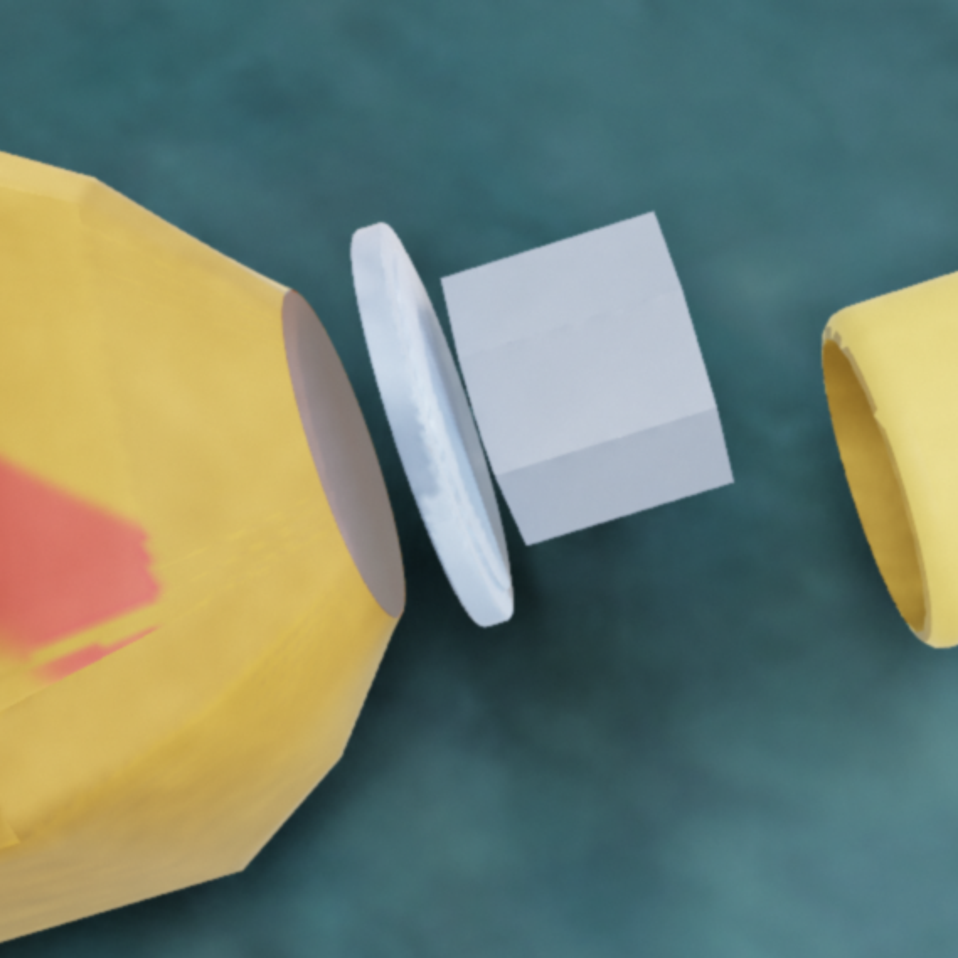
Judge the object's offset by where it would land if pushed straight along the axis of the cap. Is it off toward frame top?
Yes
